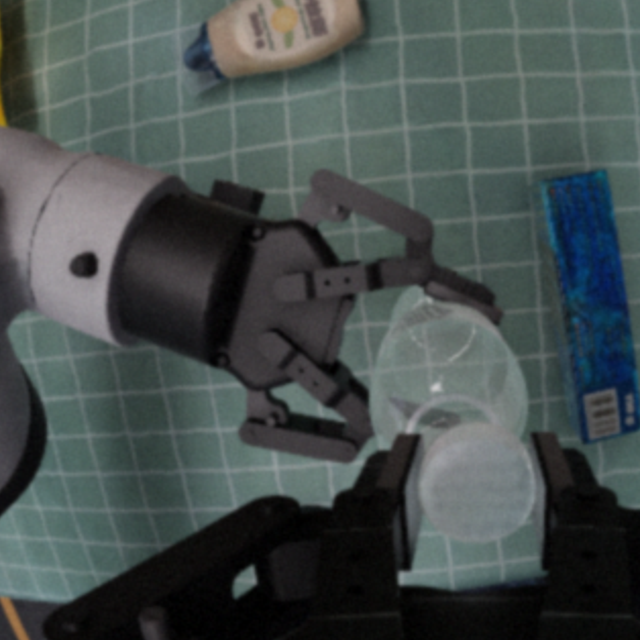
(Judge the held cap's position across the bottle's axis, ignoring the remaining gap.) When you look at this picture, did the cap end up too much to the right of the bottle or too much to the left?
right
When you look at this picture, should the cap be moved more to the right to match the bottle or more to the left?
left
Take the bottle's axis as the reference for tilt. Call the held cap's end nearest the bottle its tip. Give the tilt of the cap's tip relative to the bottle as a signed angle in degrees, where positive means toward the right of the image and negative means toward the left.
+5°
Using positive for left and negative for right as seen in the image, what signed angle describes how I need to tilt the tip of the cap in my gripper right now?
5°
